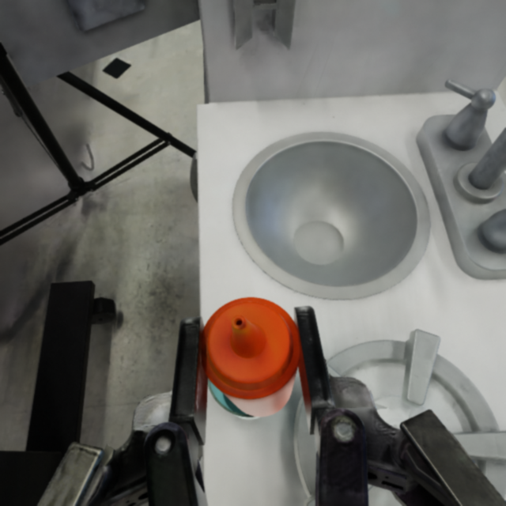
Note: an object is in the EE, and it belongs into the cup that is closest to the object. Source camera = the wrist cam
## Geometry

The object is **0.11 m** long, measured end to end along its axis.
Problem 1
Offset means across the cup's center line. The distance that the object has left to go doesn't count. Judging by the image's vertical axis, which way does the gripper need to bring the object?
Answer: Up

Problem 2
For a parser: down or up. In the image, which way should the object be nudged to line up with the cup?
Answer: up

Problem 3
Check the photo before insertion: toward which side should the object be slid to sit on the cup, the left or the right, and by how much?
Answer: The left, 5.5 mm

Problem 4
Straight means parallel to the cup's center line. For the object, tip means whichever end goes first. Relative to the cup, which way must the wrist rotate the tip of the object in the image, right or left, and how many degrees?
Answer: Left, 4 degrees

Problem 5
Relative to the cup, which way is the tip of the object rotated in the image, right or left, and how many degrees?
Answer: Right, 4 degrees

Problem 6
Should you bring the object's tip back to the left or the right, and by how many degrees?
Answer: The left, 4°
